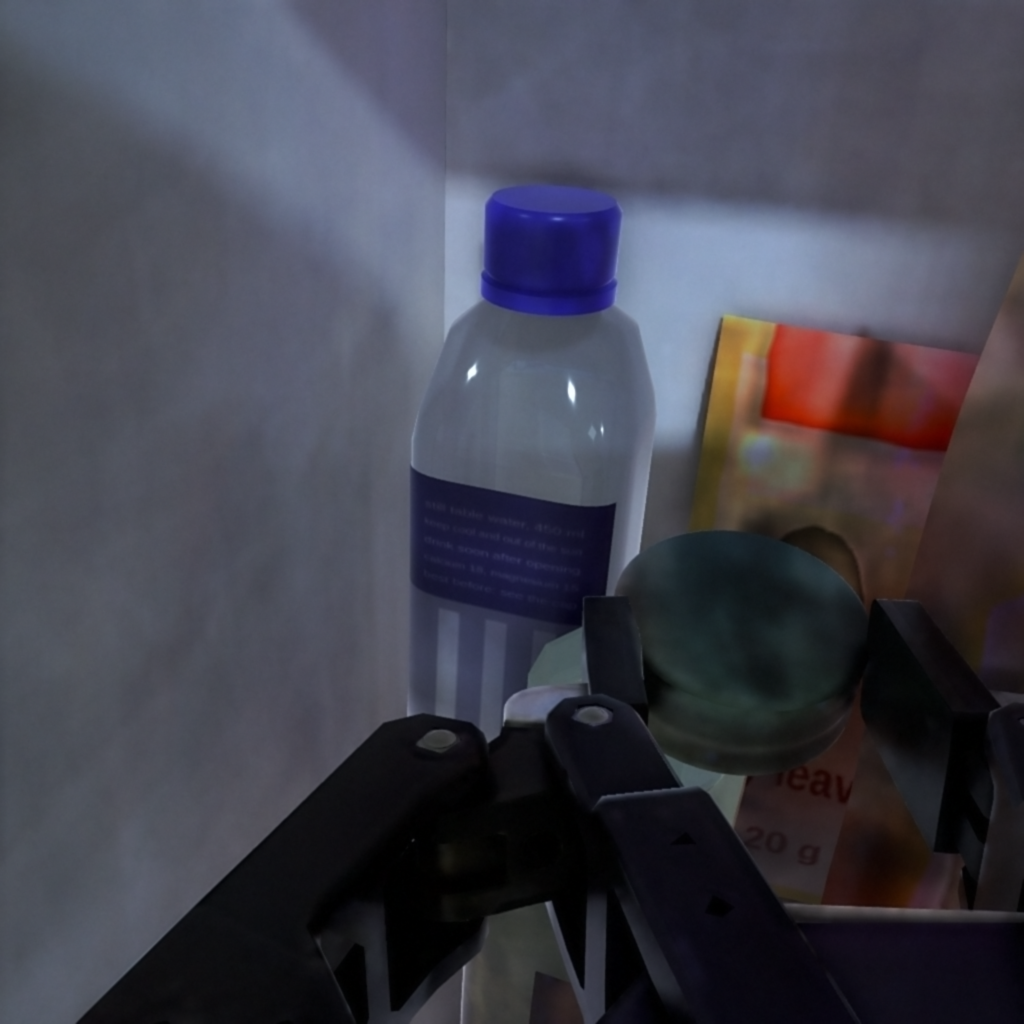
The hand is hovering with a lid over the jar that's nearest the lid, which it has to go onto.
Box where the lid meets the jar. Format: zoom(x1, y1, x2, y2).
zoom(424, 350, 1024, 950)
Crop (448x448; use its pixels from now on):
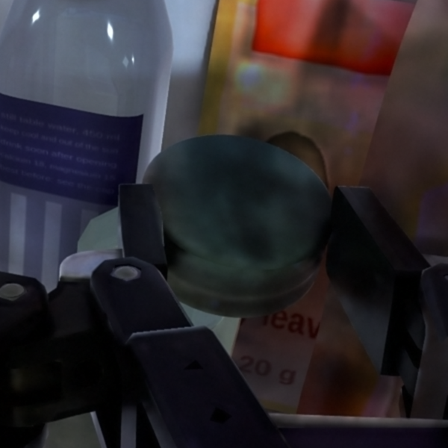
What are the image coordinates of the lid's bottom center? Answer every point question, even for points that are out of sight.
(224, 241)
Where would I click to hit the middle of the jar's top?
(156, 249)
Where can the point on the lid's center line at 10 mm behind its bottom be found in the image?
(231, 211)
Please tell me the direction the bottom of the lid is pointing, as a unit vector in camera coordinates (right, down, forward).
[-0.03, 0.79, 0.62]
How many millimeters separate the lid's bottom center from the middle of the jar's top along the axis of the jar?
7 mm
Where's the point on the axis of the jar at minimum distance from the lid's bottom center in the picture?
(158, 227)
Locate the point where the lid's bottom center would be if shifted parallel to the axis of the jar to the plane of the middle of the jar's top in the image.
(220, 263)
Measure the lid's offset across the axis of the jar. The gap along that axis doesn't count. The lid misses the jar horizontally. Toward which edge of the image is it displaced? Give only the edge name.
right
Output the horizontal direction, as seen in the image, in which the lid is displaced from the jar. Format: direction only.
right
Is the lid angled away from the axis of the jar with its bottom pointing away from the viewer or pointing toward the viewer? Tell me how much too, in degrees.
Away, 8.6 degrees
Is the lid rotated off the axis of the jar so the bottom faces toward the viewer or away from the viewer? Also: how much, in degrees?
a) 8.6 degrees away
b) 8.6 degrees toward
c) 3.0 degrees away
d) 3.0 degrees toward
a
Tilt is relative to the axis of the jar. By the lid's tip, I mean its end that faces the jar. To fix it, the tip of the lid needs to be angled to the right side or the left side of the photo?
It needs to be angled to the right side.
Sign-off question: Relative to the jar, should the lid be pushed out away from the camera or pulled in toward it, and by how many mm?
Out away from the camera, 1 mm
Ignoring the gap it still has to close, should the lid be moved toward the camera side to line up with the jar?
No
